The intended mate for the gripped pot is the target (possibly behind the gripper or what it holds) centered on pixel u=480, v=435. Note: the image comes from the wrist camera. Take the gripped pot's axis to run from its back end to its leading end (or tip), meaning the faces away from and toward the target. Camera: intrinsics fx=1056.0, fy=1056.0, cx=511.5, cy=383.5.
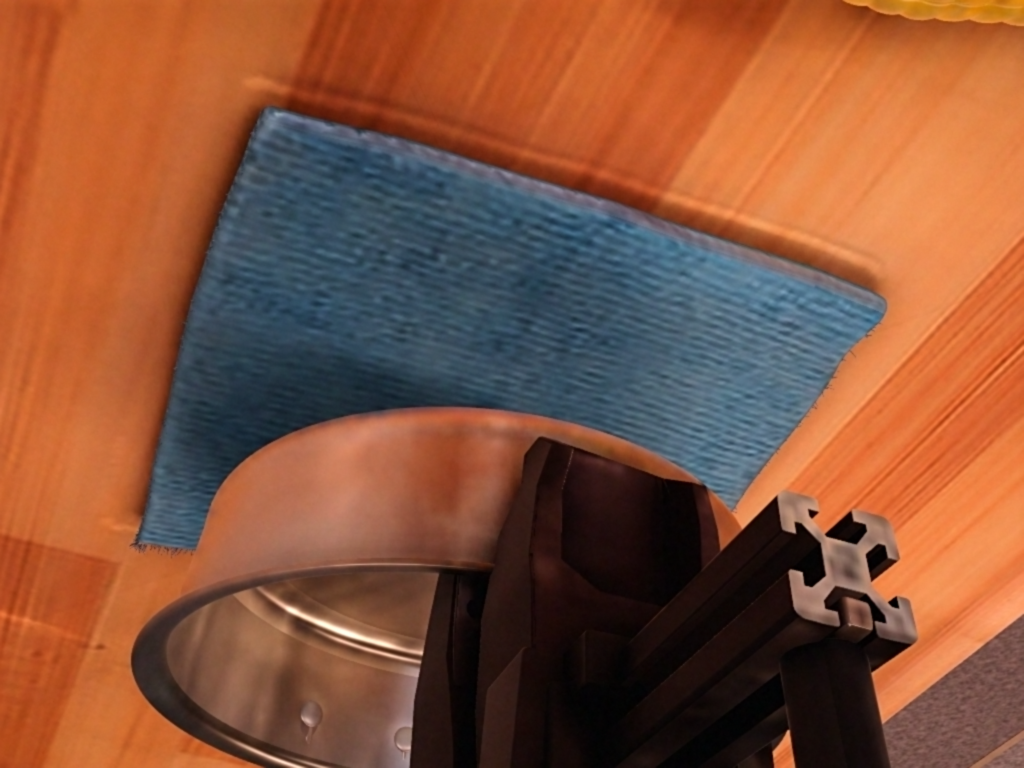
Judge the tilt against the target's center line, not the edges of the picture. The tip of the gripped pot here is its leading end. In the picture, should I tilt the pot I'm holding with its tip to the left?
Yes

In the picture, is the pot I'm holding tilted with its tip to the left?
No

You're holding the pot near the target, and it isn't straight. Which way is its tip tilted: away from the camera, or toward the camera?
toward

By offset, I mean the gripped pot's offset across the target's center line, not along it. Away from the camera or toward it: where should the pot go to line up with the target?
Toward it

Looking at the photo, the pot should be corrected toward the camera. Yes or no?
Yes
